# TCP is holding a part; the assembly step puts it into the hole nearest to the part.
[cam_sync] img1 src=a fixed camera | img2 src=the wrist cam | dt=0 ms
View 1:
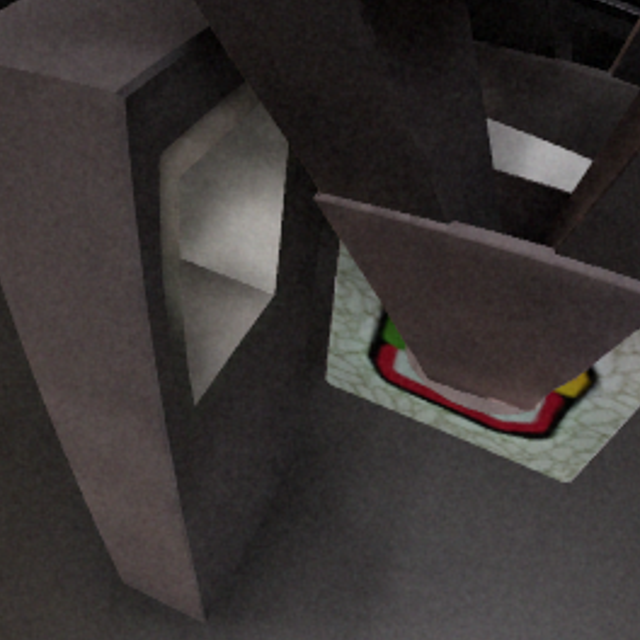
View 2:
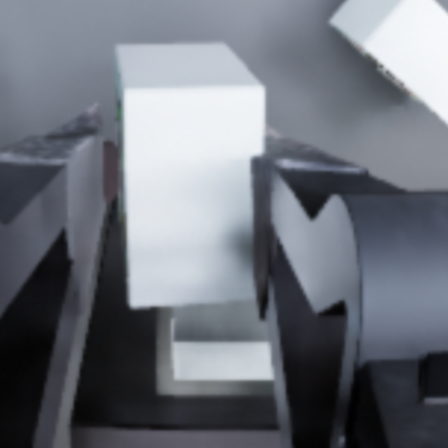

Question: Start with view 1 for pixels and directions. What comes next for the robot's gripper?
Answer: Roll the part 7° clockwise, as seen from its rear end. Shift the part 6.0 mm toward the bottom of the picture and 8.5 mm to the near side. Then guide it straight in.
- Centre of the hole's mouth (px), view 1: (236, 250)
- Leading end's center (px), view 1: (366, 246)
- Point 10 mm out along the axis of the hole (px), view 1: (313, 280)
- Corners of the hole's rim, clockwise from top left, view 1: (173, 182), (296, 72), (276, 292), (192, 410)
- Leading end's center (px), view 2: (181, 259)
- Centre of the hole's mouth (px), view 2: (234, 323)
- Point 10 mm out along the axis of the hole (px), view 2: (237, 276)
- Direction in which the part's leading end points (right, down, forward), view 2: [-0.01, 0.97, 0.25]
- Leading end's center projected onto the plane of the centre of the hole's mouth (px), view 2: (179, 317)
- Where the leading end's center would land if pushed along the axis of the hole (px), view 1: (277, 212)

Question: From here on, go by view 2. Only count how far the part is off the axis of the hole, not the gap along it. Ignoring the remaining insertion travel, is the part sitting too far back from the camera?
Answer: Yes.

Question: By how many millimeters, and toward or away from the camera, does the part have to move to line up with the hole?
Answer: 1.3 mm toward the camera.
